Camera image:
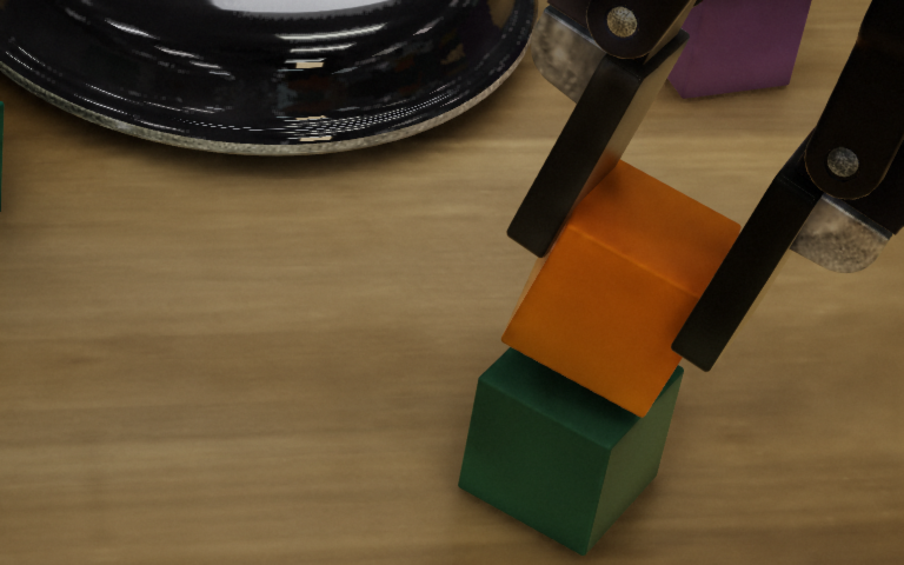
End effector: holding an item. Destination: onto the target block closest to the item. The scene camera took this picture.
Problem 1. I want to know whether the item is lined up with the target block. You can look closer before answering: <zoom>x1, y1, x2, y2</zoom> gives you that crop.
<zoom>400, 150, 750, 500</zoom>
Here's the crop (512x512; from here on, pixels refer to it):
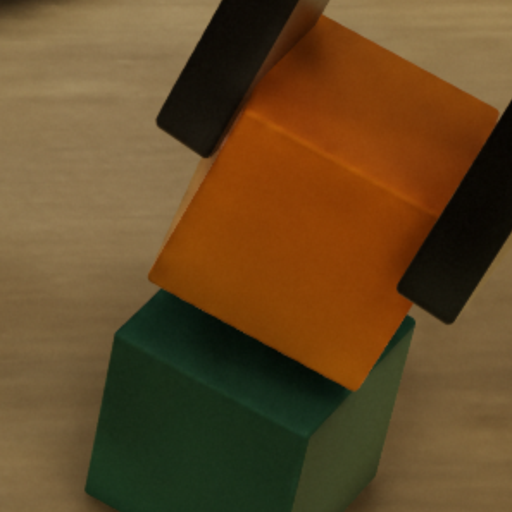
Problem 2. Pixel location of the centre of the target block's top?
(267, 324)
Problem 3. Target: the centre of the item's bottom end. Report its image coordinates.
(274, 277)
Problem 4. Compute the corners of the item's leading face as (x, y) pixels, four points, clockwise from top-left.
(197, 164), (398, 272), (355, 395), (144, 281)
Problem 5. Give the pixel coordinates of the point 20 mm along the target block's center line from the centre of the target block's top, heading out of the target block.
(298, 190)
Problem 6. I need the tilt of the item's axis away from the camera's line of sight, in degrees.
56.6°
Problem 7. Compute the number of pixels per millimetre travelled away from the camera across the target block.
5.8
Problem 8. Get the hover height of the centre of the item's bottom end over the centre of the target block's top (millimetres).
5.3 mm
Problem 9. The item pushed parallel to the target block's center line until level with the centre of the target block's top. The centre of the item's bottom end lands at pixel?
(266, 311)
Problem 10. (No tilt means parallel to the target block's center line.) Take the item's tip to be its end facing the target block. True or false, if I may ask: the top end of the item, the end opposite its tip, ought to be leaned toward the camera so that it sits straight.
True
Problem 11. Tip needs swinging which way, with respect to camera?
Away from the camera.
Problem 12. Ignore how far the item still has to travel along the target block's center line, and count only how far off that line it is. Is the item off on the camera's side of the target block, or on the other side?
the other side
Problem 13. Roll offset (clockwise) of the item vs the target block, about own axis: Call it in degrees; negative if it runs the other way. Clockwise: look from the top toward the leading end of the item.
-16.2
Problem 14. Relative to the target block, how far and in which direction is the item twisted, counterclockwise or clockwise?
It's twisted 16.2° counterclockwise.
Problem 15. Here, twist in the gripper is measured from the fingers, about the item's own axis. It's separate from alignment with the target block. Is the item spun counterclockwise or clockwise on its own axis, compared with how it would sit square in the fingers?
Counterclockwise
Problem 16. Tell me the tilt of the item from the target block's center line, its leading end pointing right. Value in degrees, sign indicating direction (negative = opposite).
-15.5
